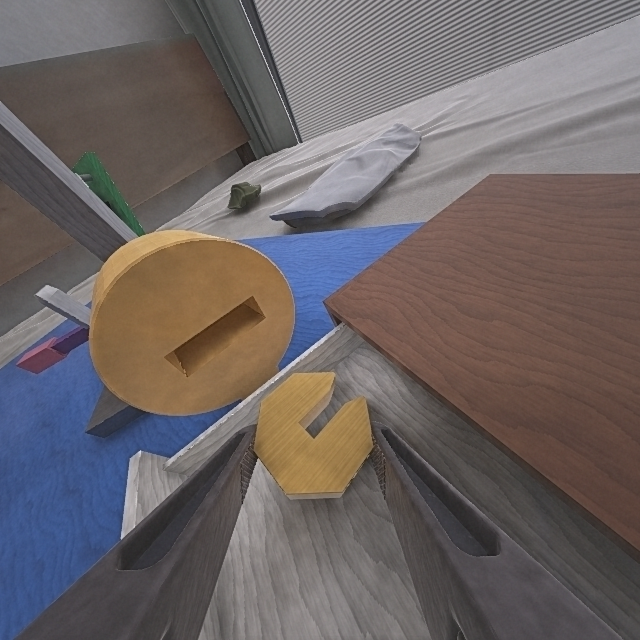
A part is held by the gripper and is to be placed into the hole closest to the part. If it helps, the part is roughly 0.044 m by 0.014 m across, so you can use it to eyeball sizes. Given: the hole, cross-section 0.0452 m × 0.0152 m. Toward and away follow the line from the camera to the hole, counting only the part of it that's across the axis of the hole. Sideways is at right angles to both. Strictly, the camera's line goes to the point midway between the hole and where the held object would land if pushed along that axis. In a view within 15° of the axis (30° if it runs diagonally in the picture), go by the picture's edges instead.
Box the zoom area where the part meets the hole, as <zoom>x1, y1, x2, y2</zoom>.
<zoom>130, 240, 430, 540</zoom>
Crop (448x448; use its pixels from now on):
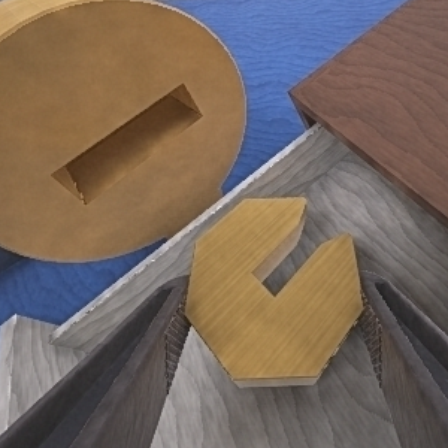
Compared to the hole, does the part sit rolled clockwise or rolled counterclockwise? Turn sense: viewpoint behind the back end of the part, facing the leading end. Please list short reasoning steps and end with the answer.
Across its leading end, its midline runs from [195, 254] to [249, 206]
Matched to the hole, that would run from [197, 256] to [248, 204]
So it's rolled about 8° clockwise
=> clockwise
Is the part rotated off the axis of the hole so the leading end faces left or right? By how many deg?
0 degrees
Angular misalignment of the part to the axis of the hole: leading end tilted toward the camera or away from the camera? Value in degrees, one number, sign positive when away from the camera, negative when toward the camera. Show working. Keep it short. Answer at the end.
If it were straight, the part would be seen about 51° from end-on
It's seen about 65° from end-on
Its back end leans 65 - 51 = 14° away from the camera, so its leading end points toward the camera
=> -14
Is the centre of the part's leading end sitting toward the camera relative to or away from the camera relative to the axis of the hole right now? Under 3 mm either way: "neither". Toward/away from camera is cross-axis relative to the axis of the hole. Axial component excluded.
away
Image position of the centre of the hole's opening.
[136, 141]
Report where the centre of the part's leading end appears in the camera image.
[224, 229]
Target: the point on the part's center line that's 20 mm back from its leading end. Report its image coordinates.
[269, 276]
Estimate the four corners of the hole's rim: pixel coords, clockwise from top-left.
[50, 175], [183, 82], [203, 116], [86, 205]
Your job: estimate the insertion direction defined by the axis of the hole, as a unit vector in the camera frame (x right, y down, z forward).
[-0.67, -0.33, 0.67]
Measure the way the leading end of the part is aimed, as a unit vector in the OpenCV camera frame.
[-0.73, -0.49, 0.48]
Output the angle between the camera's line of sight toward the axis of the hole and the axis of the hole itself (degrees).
31
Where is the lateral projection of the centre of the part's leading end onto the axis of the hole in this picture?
[179, 185]
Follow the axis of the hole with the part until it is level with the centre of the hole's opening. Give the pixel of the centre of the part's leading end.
[180, 184]
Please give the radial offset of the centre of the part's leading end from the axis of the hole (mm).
25.5
